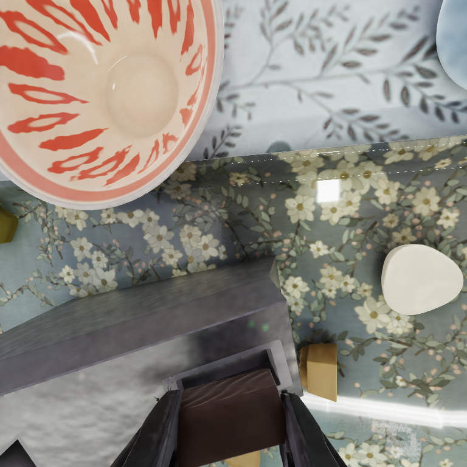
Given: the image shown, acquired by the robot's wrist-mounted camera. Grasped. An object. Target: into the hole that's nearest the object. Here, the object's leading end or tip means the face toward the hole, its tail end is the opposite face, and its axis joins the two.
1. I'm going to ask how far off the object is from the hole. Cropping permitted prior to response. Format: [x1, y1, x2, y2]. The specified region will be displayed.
[150, 247, 370, 467]
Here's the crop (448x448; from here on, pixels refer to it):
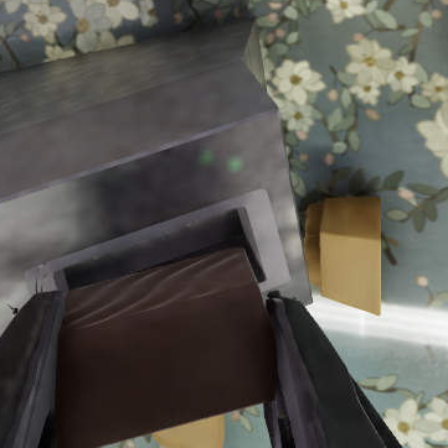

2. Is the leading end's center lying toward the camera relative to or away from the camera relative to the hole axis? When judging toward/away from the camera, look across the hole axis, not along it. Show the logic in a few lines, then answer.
Leading end at (165, 308), hole at (162, 277)
Gap along the axis ≈ 5.2 mm
Pushed straight in, it lands at (159, 285)
Its miss has a component of 6.8 px away from the camera
Scale that way ≈ 4.15 px/mm
Offset = 6.8 / 4.15 = 1.6 mm
Answer: away

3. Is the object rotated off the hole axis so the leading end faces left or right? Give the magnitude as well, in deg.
right, 6°

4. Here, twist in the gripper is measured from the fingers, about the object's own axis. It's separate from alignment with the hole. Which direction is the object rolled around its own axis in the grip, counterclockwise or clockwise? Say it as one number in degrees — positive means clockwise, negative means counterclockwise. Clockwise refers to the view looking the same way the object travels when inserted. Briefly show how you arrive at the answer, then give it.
Across its leading end, its midline runs from (72, 333) to (256, 284)
Square in the fingers, that would run from (70, 305) to (260, 312)
So it's rolled about 16° counterclockwise
Answer: -16

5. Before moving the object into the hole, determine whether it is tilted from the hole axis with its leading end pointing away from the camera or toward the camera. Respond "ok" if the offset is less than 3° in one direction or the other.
away

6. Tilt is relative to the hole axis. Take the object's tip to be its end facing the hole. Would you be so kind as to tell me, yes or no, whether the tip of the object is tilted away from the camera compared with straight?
Yes

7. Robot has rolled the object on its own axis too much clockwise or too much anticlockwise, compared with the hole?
clockwise

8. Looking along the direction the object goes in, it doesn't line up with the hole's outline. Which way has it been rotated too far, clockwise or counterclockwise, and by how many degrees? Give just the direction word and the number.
clockwise 2
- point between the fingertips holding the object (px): (167, 323)
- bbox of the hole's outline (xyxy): [46, 202, 266, 351]
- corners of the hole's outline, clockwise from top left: (46, 273), (250, 202), (266, 280), (75, 351)
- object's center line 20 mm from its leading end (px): (163, 365)
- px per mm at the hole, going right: 5.5
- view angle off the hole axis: 46°
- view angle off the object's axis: 21°
